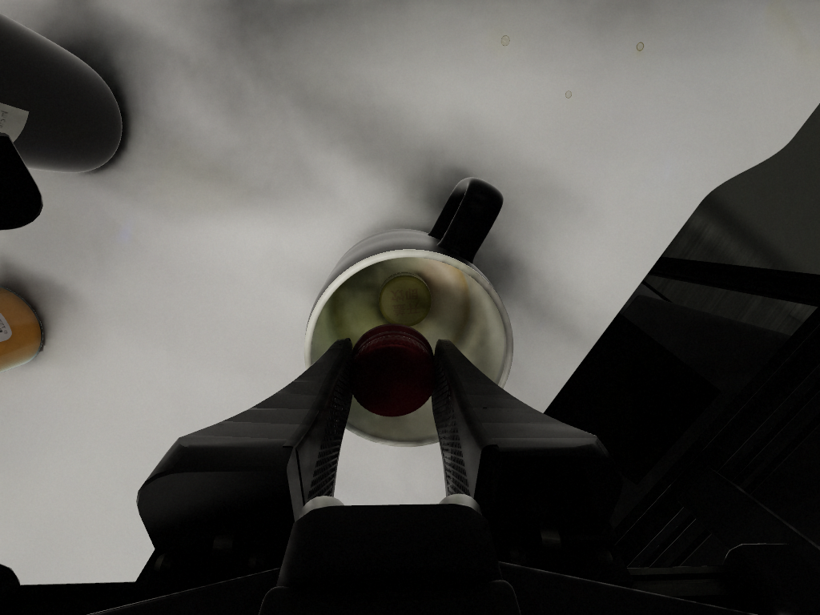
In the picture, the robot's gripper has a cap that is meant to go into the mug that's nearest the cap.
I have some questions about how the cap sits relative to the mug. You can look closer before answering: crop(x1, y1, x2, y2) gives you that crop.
crop(150, 120, 550, 520)
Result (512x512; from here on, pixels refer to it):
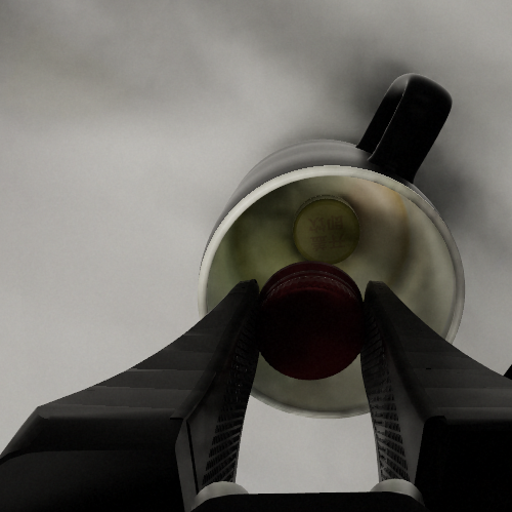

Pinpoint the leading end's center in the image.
[310, 310]

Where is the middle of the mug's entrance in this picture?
[334, 302]

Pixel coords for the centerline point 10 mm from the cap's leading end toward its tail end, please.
[310, 328]

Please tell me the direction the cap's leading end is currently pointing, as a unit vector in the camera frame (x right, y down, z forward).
[-0.06, -0.32, 0.95]

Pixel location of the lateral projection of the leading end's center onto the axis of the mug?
[335, 309]

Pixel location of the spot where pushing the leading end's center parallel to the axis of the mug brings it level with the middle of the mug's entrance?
[310, 303]

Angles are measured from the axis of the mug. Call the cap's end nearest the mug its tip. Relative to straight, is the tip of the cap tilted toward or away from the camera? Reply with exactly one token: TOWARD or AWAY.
TOWARD

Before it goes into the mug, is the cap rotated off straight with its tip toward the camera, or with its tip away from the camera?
It's rotated with its tip toward the camera.
